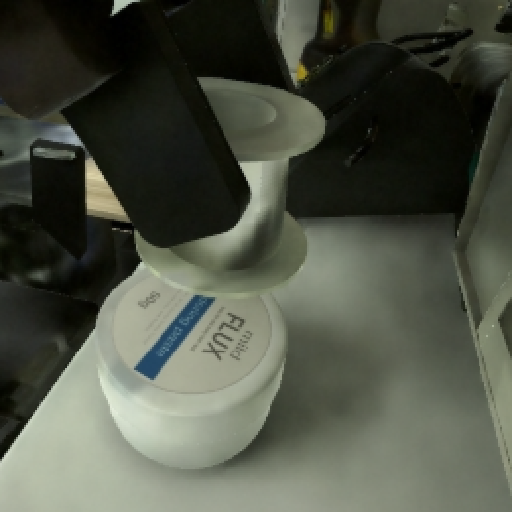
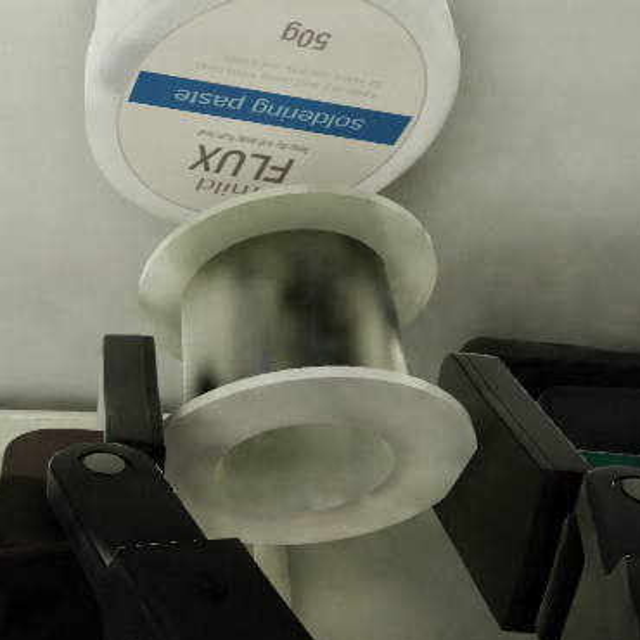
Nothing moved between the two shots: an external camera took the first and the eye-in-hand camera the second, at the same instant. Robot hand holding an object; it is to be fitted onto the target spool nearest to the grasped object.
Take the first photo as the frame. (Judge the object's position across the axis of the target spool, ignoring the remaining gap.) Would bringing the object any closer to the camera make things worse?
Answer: Yes
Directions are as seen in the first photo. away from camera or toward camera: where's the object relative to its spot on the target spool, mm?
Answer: toward camera, 1.3 mm
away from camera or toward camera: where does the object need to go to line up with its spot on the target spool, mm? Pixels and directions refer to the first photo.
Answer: away from camera, 1.3 mm
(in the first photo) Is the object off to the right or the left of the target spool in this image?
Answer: The right
